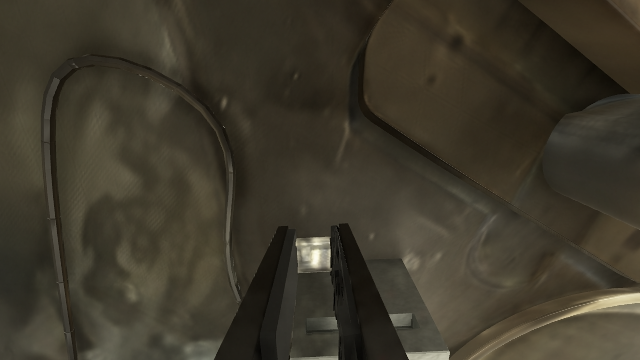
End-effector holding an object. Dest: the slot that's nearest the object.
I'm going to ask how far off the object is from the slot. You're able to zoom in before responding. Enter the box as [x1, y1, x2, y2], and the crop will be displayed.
[250, 220, 390, 360]
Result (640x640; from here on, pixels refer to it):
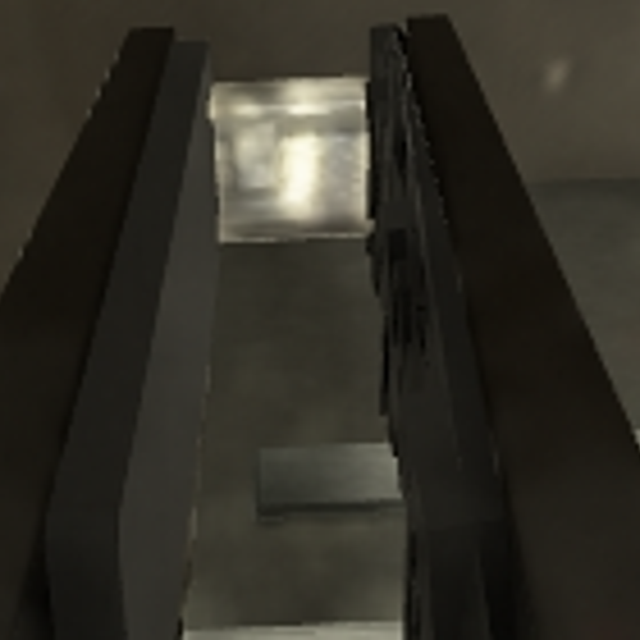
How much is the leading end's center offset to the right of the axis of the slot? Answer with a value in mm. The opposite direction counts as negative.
-3.3
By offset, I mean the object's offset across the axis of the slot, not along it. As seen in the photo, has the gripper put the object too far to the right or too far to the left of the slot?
It has put it too far to the left.
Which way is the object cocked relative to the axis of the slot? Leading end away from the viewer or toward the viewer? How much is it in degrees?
6° toward
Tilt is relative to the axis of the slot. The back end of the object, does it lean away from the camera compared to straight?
Yes
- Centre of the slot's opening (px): (347, 478)
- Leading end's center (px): (297, 227)
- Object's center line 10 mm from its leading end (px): (292, 121)
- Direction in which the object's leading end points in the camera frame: [0.04, 0.97, 0.24]
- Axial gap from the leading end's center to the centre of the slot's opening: 30.3 mm
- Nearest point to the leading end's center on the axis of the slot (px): (335, 221)
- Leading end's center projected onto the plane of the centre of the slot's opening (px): (313, 485)
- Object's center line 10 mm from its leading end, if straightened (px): (291, 129)
